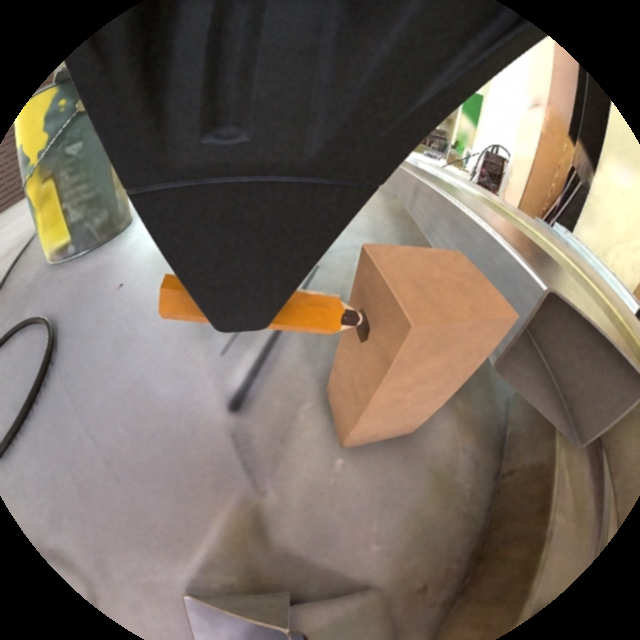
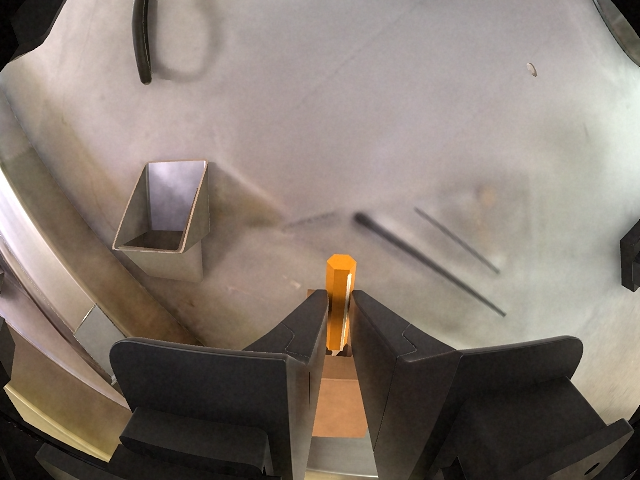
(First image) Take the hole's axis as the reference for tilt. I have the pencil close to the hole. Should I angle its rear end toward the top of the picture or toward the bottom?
Bottom
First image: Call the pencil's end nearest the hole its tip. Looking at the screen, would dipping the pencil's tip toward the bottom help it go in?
No
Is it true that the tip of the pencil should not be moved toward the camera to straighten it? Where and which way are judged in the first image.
No
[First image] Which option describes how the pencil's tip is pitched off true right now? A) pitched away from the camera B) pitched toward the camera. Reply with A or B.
A
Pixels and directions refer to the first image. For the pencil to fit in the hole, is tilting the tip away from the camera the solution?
No
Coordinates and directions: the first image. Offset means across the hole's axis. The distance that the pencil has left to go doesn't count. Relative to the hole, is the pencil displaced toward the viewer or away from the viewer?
Toward the viewer
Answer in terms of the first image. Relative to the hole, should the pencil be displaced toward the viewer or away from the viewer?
Away from the viewer
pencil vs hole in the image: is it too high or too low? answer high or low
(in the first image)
high
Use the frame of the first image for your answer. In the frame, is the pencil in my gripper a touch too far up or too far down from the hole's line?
up
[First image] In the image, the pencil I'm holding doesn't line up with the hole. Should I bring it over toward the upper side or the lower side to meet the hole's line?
lower
